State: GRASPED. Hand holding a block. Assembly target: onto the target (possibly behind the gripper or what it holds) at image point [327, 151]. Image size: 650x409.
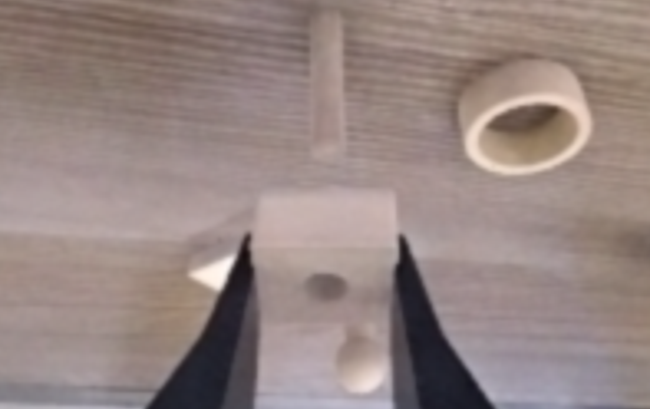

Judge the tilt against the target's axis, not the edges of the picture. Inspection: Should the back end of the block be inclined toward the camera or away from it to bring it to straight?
The back end should be inclined 7° away from the camera.

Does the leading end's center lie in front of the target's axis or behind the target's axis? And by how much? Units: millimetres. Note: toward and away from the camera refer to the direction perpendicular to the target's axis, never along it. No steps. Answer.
2.4 mm behind
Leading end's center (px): (325, 229)
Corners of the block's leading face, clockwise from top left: (255, 186), (395, 186), (387, 267), (263, 267)
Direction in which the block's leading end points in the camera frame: [-0.02, -0.64, 0.77]
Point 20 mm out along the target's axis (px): (328, 221)
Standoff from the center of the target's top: 20.5 mm
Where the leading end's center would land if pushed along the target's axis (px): (324, 157)
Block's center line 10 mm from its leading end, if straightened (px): (325, 268)
